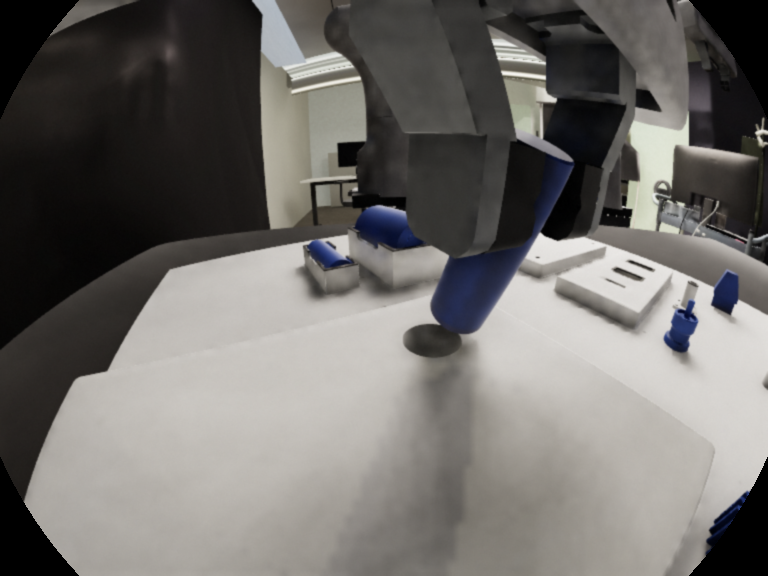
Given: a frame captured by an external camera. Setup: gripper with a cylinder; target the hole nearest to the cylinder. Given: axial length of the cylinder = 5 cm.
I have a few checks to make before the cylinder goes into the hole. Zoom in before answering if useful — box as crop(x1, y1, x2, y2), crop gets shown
crop(370, 210, 540, 380)
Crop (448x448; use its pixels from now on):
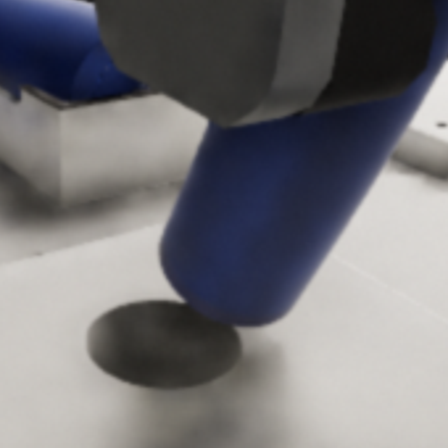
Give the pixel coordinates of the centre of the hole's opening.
(163, 340)
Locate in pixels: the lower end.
(229, 267)
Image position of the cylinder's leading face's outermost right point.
(298, 285)
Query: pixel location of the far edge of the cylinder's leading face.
(237, 216)
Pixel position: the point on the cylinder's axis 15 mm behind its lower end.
(282, 167)
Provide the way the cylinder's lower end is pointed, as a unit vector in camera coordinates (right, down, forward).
[-0.16, 0.68, 0.72]
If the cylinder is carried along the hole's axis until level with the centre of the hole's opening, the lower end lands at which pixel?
(223, 324)
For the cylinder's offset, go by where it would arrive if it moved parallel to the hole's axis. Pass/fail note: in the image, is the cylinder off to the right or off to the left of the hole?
Off to the right
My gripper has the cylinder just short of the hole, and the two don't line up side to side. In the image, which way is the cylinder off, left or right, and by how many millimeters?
Right, 6 mm
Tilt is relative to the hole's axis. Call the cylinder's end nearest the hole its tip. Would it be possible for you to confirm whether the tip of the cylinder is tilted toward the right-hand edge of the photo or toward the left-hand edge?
It is tilted toward the left-hand edge.
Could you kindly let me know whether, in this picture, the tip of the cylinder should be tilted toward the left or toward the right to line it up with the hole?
The tip should be tilted toward the right.
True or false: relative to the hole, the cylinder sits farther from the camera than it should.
True
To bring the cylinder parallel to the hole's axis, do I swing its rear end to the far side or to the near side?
Far side
